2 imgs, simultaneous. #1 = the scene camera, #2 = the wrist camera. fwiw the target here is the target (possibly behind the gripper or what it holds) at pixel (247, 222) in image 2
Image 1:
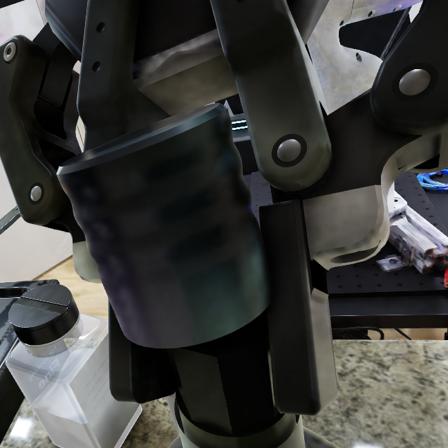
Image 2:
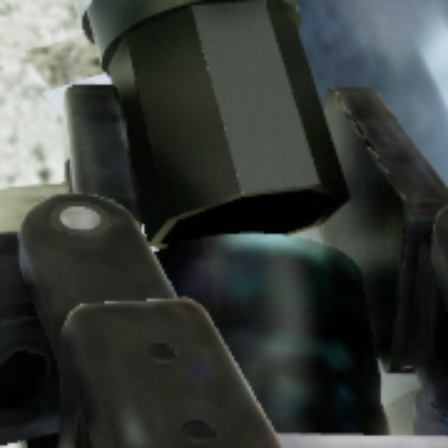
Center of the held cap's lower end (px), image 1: (194, 302)
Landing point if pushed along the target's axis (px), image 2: (224, 237)
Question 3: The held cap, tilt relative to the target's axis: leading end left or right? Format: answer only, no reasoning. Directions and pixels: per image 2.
Right
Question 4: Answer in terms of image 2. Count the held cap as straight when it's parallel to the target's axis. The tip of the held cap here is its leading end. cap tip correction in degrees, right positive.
-8
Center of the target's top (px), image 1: (216, 311)
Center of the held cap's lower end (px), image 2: (237, 289)
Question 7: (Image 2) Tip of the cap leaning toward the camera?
No
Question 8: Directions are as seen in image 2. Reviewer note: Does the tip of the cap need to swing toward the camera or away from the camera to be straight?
The tip needs to swing 12° toward the camera.
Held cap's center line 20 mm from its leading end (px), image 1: (162, 209)
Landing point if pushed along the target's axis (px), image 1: (199, 327)
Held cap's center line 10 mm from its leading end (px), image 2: (245, 368)
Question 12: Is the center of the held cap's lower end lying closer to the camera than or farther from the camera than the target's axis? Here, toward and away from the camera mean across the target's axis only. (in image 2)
Farther
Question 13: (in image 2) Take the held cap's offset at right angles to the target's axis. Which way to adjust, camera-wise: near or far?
Near.
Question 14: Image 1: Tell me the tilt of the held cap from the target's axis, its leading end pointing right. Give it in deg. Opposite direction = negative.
+6
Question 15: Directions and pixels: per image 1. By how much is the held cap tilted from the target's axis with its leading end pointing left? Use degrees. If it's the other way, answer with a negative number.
-6
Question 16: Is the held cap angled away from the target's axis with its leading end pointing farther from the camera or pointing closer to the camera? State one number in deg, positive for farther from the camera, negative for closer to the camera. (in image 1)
-13
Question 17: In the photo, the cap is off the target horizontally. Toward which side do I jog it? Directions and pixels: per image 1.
The right side
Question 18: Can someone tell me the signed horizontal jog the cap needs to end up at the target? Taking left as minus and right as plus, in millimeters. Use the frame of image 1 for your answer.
+4.0 mm
